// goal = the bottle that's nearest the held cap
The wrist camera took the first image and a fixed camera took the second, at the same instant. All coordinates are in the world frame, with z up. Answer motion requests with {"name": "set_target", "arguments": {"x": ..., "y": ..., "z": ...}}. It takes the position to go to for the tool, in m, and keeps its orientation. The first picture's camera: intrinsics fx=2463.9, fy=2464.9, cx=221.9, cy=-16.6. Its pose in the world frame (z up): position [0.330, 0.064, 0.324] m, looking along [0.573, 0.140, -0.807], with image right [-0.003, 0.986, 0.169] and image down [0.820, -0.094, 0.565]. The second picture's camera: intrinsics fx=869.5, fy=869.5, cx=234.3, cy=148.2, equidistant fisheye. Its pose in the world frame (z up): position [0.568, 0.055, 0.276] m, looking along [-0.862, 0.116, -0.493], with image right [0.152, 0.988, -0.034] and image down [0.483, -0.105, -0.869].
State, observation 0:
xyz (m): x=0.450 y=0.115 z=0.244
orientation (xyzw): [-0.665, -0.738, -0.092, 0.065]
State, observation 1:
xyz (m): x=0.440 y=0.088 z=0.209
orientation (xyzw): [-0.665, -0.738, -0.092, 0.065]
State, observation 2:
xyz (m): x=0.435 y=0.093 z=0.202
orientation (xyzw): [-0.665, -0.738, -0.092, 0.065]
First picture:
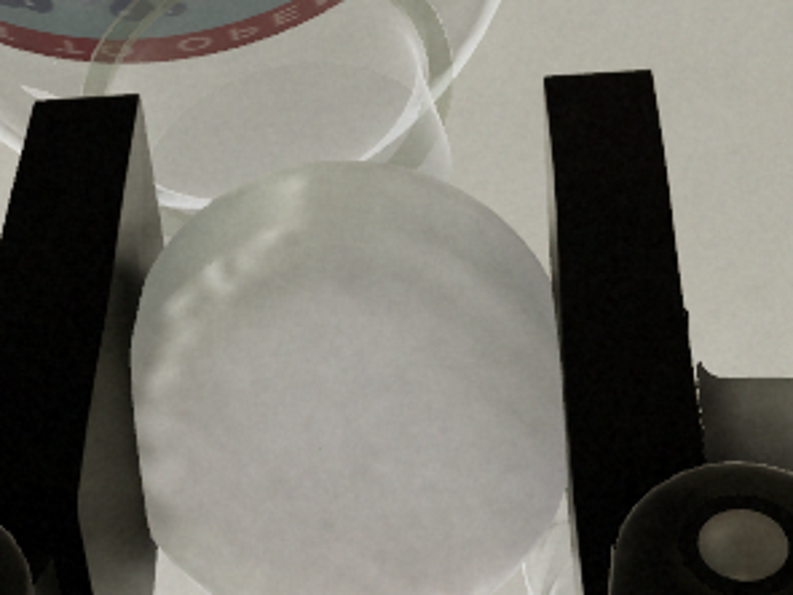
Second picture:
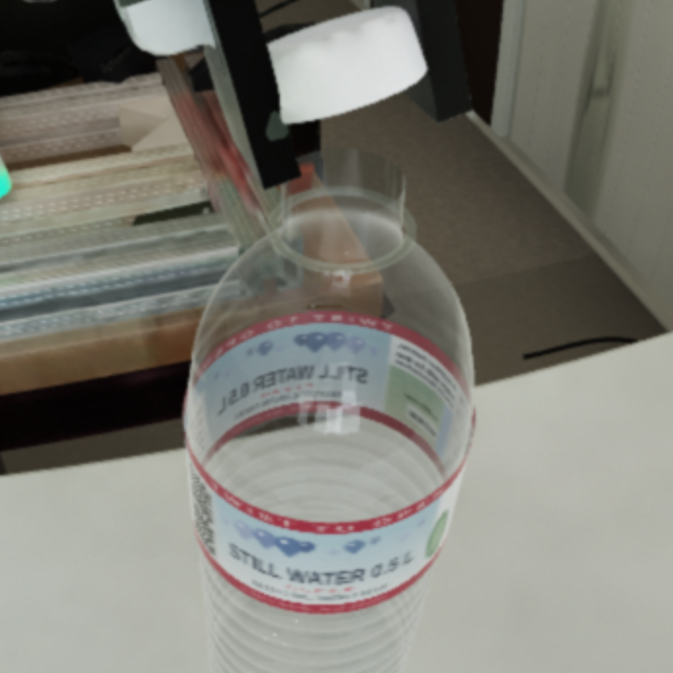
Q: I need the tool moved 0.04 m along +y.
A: {"name": "set_target", "arguments": {"x": 0.435, "y": 0.133, "z": 0.202}}

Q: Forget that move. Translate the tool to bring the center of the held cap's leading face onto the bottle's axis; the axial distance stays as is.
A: {"name": "set_target", "arguments": {"x": 0.435, "y": 0.093, "z": 0.202}}
